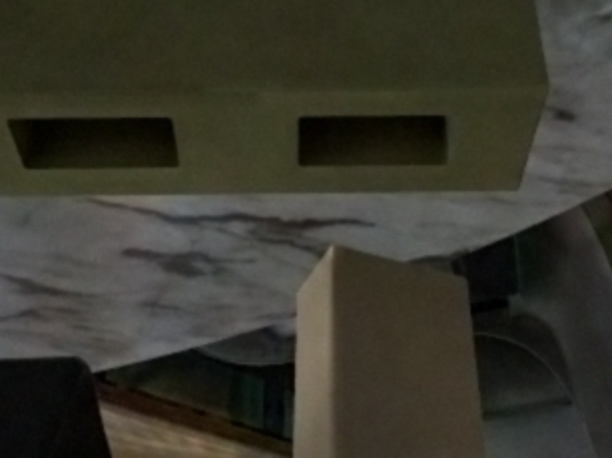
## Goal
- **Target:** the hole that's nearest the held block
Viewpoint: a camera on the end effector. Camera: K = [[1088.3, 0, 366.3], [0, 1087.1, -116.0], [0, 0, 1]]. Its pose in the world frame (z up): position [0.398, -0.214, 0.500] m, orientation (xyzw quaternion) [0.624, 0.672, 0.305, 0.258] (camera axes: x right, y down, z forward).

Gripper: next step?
Swing the held block's back end 10° away from the camera, pivoting on its leading end. Roll it 23° counterclockwise, as seen from its back end. Move the held block 14.8 mm towards the camera. Then slide it straight in.

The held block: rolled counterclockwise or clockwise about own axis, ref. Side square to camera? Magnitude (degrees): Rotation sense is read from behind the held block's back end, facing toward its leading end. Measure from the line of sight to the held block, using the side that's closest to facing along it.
26° clockwise

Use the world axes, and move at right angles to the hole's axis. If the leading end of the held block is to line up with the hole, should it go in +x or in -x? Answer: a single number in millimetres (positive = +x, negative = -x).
-14.7

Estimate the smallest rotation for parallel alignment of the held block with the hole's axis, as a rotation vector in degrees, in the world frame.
[-1, 10, 0]

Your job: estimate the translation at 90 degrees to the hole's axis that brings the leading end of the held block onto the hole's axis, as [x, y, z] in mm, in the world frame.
[-14.7, -1.6, 0.0]

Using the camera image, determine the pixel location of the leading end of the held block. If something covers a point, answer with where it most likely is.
x=382, y=283

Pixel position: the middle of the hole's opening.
x=376, y=141

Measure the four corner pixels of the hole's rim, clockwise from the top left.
x=297, y=116, x=459, y=115, x=449, y=165, x=298, y=166

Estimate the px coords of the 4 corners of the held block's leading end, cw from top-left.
x=331, y=241, x=468, y=275, x=428, y=321, x=296, y=290

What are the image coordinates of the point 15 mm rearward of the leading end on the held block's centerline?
x=385, y=368

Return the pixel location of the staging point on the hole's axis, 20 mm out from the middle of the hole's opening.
x=381, y=254

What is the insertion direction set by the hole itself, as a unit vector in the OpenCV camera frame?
[-0.03, -0.73, 0.68]

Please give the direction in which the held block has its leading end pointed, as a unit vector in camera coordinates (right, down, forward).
[-0.02, -0.61, 0.80]

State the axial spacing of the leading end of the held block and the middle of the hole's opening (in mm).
18.3

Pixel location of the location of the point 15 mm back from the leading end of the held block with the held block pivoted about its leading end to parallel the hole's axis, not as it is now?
x=386, y=375

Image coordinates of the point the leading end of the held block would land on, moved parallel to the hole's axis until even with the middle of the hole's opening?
x=377, y=183

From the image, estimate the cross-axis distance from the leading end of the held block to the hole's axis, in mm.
14.8
